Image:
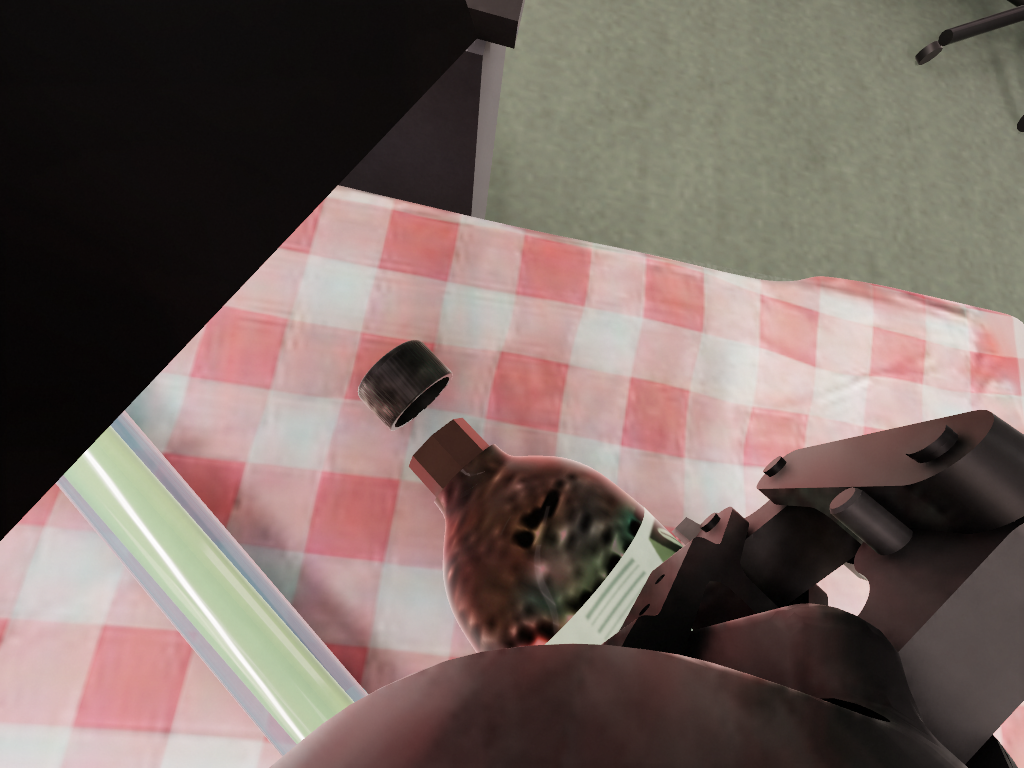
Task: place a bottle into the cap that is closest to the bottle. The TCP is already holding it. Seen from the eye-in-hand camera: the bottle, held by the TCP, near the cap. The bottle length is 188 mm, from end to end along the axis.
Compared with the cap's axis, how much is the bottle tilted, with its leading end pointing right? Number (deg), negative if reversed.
0
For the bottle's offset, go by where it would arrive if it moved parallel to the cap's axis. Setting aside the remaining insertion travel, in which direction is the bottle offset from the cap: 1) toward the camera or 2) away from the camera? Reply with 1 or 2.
1
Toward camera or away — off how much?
4.4 mm toward the camera.
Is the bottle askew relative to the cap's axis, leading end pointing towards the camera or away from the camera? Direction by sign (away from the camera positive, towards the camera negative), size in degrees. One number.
6
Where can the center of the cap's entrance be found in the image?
(422, 402)
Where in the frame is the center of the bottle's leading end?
(435, 441)
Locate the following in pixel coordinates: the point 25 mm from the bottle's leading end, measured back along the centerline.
(488, 497)
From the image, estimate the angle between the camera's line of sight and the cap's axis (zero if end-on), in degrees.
80
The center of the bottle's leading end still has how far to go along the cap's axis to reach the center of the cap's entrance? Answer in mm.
13.4 mm
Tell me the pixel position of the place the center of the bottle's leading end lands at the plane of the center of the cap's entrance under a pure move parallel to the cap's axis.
(408, 412)
